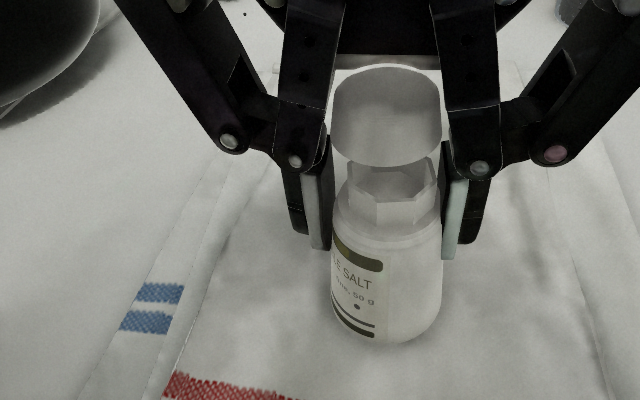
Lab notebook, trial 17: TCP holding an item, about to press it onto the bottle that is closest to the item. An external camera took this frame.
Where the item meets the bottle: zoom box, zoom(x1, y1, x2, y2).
zoom(300, 60, 480, 240)
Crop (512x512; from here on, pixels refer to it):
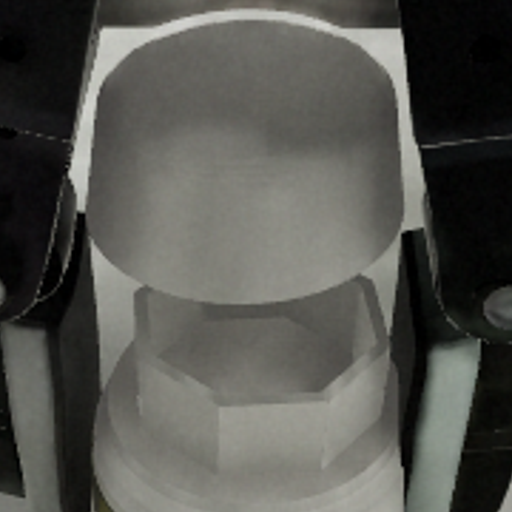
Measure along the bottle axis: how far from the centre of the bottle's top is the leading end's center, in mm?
11.4 mm
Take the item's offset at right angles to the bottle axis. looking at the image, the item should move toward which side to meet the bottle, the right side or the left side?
the right side
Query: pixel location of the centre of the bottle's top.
(258, 318)
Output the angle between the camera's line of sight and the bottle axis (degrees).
49.2
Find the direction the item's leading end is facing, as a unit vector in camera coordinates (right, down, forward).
[0.07, 0.73, 0.68]
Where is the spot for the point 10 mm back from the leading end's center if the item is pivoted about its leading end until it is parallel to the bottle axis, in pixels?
(246, 118)
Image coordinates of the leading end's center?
(242, 200)
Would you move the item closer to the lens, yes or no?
Yes
